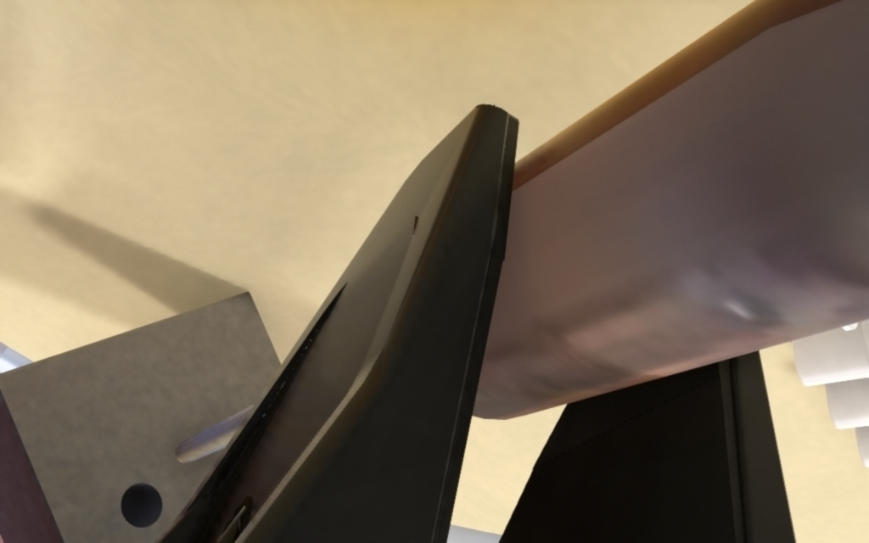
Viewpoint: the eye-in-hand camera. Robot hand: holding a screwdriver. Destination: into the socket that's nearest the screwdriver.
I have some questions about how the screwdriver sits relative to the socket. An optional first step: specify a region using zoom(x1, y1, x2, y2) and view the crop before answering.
zoom(90, 293, 340, 543)
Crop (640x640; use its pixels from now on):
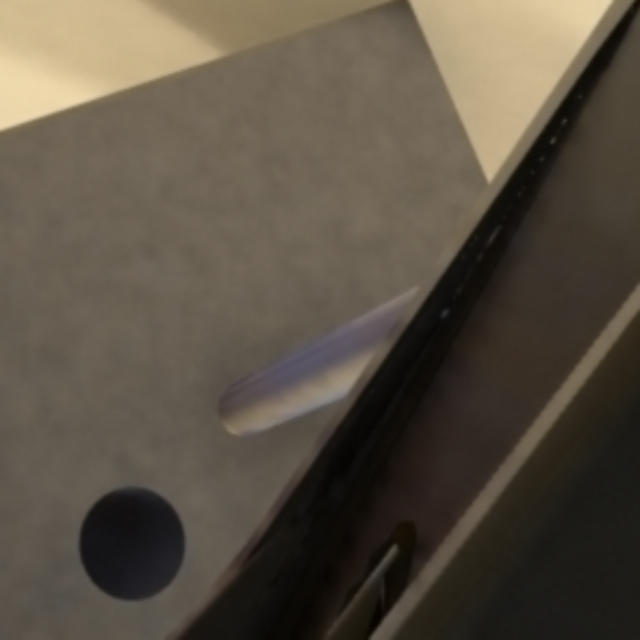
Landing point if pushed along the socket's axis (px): (154, 446)
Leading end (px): (244, 408)
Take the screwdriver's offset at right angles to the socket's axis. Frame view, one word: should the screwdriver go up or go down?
down
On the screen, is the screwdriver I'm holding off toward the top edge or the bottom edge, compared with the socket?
top
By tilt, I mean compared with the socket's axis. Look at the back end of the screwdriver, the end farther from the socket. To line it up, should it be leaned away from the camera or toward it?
Away
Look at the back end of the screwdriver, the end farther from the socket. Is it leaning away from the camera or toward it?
Toward it
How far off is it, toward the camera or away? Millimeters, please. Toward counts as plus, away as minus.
-4.3 mm
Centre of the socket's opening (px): (132, 543)
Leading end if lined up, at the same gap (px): (223, 509)
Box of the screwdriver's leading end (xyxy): [217, 381, 271, 435]
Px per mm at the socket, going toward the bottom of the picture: 13.2
